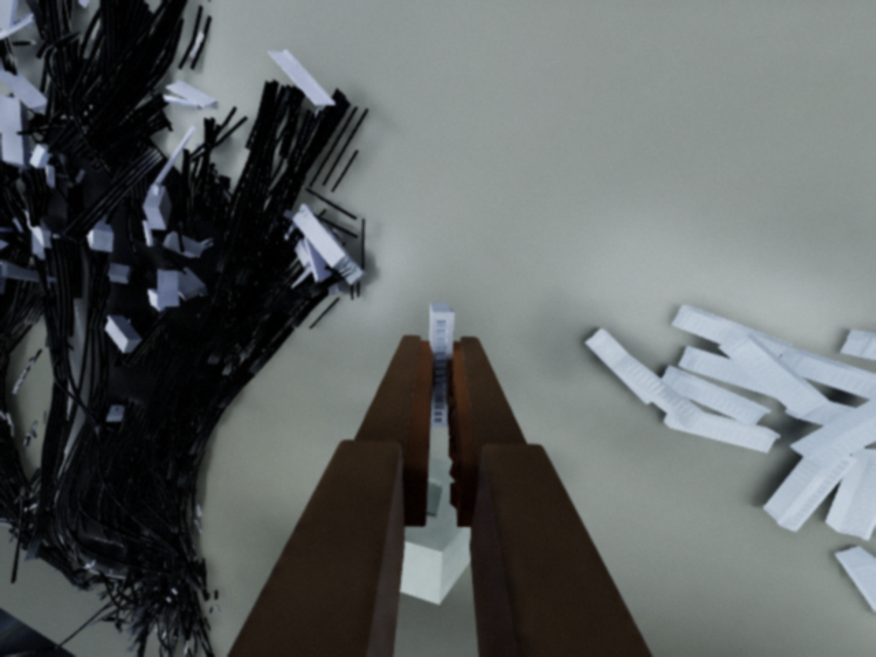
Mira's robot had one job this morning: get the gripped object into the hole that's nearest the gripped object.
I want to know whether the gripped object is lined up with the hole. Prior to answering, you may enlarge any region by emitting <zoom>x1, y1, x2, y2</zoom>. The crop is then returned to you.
<zoom>270, 240, 590, 560</zoom>
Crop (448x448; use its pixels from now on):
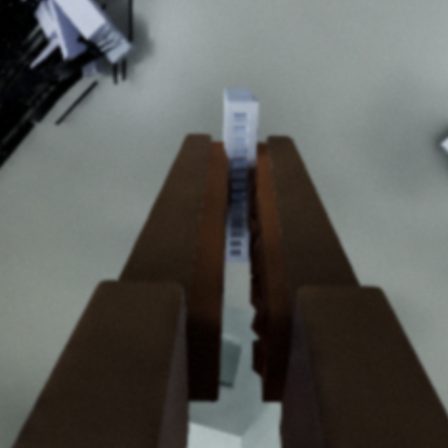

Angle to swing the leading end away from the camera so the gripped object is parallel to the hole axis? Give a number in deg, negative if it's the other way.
1.1

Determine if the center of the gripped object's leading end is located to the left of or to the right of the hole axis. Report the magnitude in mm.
2.6 mm right

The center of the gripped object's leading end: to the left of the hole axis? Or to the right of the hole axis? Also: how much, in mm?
2.6 mm right

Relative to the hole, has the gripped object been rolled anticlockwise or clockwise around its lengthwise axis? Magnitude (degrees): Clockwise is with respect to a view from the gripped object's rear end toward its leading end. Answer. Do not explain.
18.2° anticlockwise

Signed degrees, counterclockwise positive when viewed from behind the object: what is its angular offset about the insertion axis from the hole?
+18.2

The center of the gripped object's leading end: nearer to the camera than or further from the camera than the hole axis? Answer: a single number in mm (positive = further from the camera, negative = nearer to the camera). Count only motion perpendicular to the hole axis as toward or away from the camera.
-0.5

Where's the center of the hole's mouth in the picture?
(220, 357)

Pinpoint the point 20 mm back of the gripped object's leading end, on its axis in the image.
(238, 156)

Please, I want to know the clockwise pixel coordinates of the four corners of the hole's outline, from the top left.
(209, 330), (244, 339), (232, 388), (193, 377)

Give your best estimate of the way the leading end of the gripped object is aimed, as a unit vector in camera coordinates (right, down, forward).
[-0.03, 0.91, 0.41]

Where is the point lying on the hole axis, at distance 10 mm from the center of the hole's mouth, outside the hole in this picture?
(220, 327)

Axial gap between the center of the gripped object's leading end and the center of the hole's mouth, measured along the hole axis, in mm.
33.0 mm

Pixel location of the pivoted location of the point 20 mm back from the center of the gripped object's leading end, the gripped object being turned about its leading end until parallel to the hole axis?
(238, 157)

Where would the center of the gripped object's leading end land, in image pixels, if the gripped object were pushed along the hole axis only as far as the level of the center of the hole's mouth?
(231, 359)
